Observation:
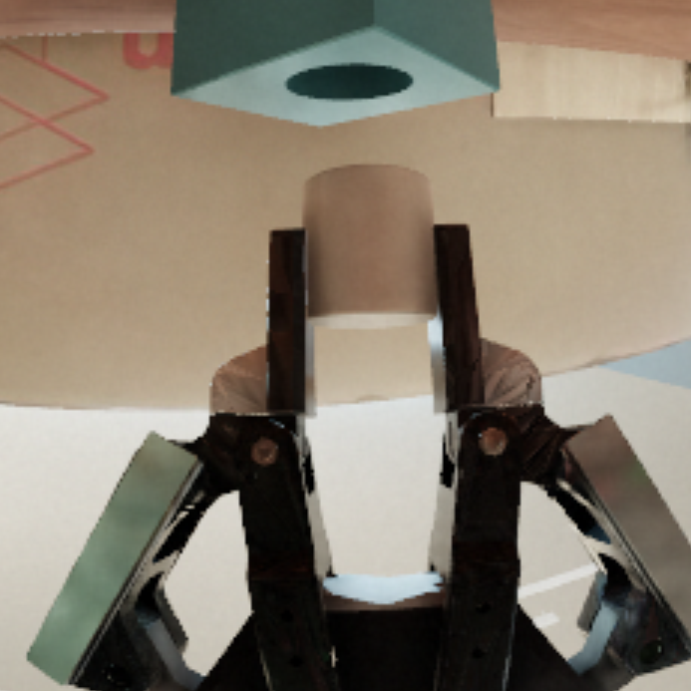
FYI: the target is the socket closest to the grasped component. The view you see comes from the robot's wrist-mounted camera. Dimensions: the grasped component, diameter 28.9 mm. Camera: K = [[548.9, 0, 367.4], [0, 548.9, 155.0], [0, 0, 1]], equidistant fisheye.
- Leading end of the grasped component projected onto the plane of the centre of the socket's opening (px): (362, 78)
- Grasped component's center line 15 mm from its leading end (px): (369, 253)

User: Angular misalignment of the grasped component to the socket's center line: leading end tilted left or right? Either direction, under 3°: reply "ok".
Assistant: ok
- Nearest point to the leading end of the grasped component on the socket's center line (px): (353, 190)
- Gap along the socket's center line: 25.1 mm
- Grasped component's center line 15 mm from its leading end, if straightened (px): (369, 255)
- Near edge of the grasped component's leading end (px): (367, 162)
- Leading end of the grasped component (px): (367, 187)
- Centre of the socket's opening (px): (349, 84)
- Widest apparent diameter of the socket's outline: 129 px
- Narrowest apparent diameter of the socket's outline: 36 px

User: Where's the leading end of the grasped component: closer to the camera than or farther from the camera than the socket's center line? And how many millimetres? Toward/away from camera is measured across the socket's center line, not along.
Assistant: Can't tell exactly from this view: probably between 10.0 mm closer and 2.0 mm farther. A closer look or another angle would help.
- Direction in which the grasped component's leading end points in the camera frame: [-0.03, -0.92, 0.40]
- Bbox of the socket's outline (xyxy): [285, 63, 413, 100]
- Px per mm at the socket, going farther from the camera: 1.2
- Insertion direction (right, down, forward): [-0.04, -0.99, 0.15]

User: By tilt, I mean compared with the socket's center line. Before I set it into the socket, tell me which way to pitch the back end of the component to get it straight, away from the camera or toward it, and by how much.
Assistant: Away from the camera by 15.0°
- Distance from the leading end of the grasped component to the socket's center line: 5.1 mm
